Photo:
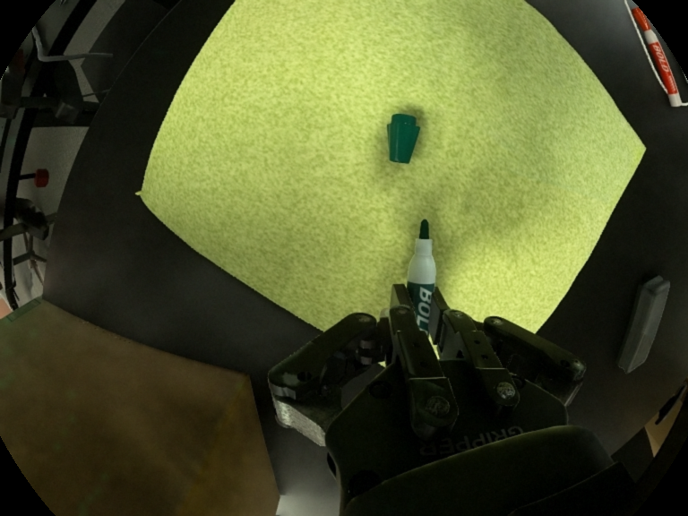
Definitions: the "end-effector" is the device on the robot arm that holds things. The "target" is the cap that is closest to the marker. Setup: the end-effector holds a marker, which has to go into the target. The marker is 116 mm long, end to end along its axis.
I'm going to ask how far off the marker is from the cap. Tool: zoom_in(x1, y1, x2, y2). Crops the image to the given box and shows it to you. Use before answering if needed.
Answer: zoom_in(360, 140, 510, 290)
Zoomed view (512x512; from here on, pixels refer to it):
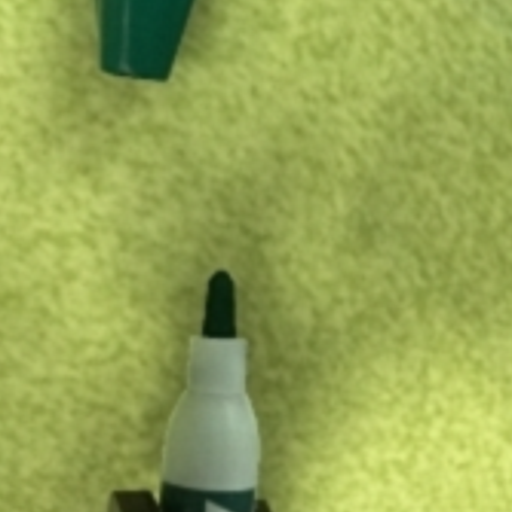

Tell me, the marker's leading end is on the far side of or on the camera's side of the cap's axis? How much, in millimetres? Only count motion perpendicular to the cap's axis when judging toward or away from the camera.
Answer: Unclear from this view: probably between 28.0 mm to the camera's side and 0.0 mm. I'd look again from closer, or from another side.

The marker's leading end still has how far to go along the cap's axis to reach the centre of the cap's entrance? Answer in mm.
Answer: 31.3 mm

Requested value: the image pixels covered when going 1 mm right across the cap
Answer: 5.7

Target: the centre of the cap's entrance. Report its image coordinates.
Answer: (134, 76)

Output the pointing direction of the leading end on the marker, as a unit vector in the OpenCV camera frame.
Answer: [0.03, -0.99, -0.11]

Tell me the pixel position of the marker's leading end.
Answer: (221, 270)

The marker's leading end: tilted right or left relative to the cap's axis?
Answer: left

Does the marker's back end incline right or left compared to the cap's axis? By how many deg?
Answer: 7 deg right

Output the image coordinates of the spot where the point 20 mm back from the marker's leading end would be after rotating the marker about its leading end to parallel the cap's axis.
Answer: (202, 378)

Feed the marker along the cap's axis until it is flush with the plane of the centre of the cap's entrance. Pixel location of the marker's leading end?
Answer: (248, 93)
